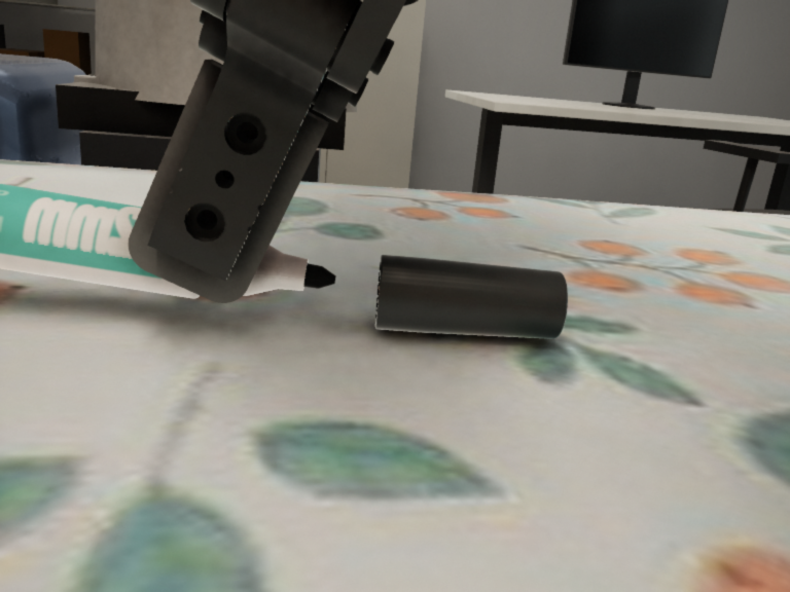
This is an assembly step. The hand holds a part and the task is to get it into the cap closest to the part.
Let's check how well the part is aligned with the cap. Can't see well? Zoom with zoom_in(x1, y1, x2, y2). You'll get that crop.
zoom_in(260, 220, 400, 360)
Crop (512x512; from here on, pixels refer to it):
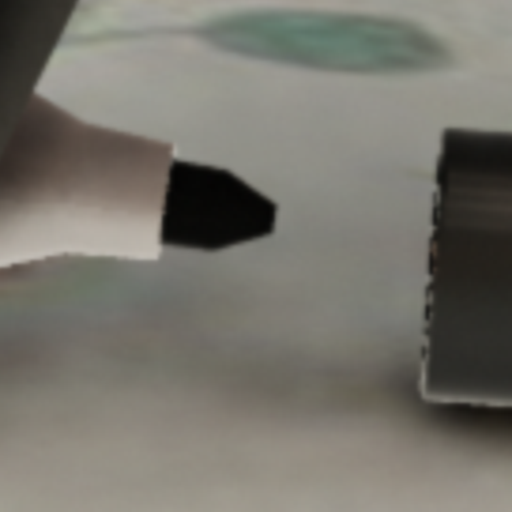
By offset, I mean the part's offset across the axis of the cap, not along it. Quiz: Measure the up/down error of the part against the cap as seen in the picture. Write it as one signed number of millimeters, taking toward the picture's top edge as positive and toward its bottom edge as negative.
+1.8 mm
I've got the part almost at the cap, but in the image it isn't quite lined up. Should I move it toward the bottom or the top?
bottom
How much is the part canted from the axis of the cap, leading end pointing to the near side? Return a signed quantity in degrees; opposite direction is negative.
-2
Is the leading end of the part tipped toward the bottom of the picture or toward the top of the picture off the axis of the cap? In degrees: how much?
down, 5°
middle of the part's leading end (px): [275, 219]
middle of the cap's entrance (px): [431, 263]
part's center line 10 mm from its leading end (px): [93, 190]
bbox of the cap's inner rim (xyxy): [422, 148, 440, 377]
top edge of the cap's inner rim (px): [439, 147]
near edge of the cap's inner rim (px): [433, 264]
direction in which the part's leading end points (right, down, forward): [0.98, 0.16, 0.09]
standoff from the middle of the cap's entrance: 8.8 mm
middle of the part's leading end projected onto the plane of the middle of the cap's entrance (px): [434, 231]
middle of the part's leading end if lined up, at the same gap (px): [273, 251]
